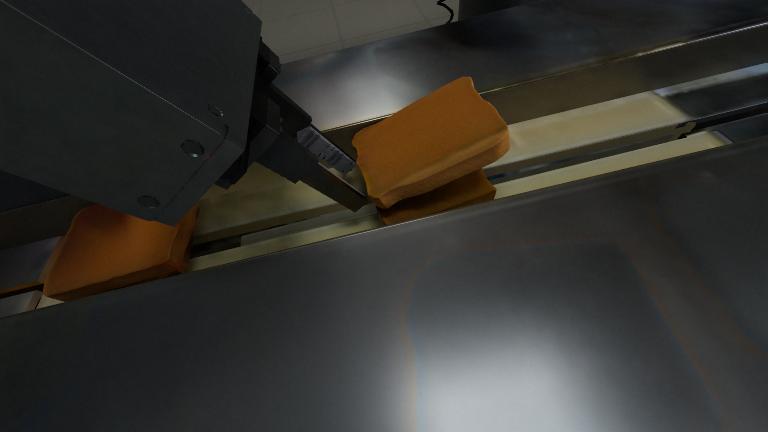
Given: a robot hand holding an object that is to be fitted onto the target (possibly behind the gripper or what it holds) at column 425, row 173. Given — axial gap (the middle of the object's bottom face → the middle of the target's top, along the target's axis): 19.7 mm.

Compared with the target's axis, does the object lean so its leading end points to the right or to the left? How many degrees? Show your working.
Leading end at (424, 149)
10 mm back along its center line: (419, 138)
If it were straight, that would be at (424, 138)
The difference has a component of 4.9 px to the left
At about 1.57 px/mm, that's 4.9 / 1.57 = 3.1 mm
Its top leans asin(3.1 / 10) = 18° that way, so its leading end points to the right
Answer: 18° right

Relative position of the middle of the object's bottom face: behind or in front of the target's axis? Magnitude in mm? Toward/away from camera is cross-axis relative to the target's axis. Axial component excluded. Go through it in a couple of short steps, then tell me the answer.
Leading end at (424, 149), target at (425, 173)
Gap along the axis ≈ 19.7 mm
Pushed straight on, it lands at (425, 169)
Its miss has a component of 3.7 px away from the viewer
Scale that way ≈ 1.04 px/mm
Offset = 3.7 / 1.04 = 3.6 mm
Answer: 3.6 mm behind

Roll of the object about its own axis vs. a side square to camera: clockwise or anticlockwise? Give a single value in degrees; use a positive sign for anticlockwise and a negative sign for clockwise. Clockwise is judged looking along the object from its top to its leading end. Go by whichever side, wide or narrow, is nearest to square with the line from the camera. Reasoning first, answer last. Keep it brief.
Across its leading end, its midline runs from (364, 178) to (492, 116)
Square to the camera, that would run from (364, 179) to (491, 116)
So it's rolled about 1° clockwise
Answer: -1

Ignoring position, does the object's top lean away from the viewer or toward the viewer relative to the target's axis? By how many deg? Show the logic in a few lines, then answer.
Leading end at (424, 149)
10 mm back along its center line: (419, 138)
If it were straight, that would be at (424, 138)
The difference has a component of 0.2 px away from the viewer
At about 1.07 px/mm, that's 0.2 / 1.07 = 0.2 mm
Its top leans asin(0.2 / 10) = 1° that way, so its leading end points toward the viewer
Answer: 1° away

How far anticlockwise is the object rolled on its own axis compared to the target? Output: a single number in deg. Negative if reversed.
-5

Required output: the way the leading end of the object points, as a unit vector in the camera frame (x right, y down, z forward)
[0.43, 0.54, 0.73]

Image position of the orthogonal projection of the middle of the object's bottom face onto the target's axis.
(425, 153)
